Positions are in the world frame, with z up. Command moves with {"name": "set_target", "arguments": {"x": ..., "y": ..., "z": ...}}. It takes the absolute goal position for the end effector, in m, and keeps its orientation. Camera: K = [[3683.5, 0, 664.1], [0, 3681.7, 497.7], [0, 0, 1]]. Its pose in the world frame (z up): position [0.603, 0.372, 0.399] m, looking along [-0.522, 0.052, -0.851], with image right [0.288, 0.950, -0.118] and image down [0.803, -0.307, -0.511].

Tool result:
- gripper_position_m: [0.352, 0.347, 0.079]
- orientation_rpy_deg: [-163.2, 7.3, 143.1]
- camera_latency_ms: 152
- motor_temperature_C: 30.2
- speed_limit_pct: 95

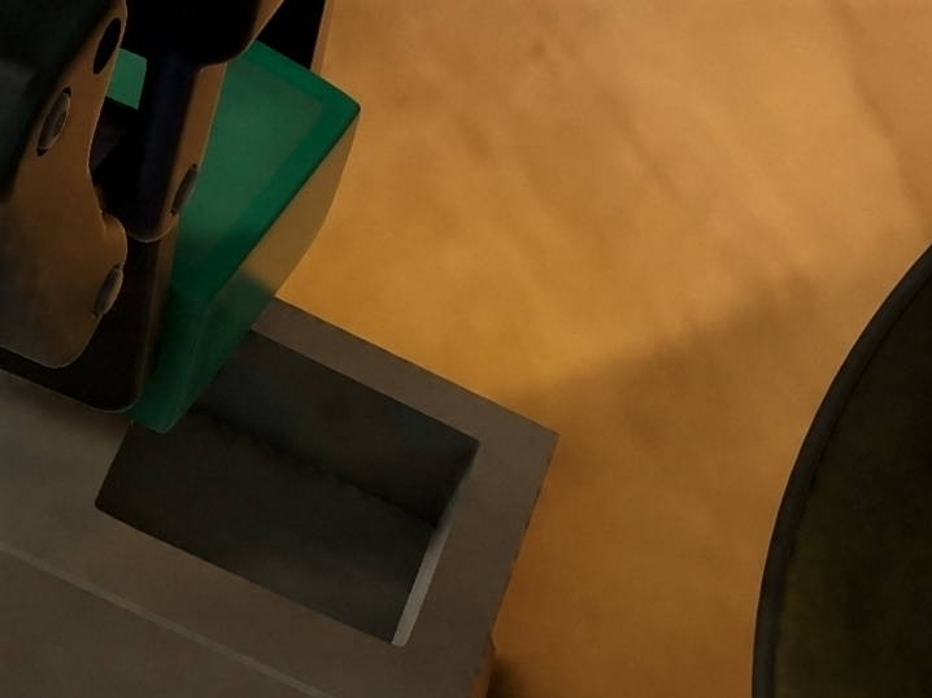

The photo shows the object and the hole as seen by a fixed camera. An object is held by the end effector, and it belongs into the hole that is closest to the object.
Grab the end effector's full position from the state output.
[0.352, 0.347, 0.079]
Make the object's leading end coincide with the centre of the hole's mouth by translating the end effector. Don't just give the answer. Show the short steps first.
Now at [0.352, 0.347, 0.079]
Move by [0.026, 0.011, -0.012]
x: 0.352 + 0.026 = 0.378
y: 0.347 + 0.011 = 0.358
z: 0.079 - 0.012 = 0.067
Answer: {"name": "set_target", "arguments": {"x": 0.378, "y": 0.358, "z": 0.067}}
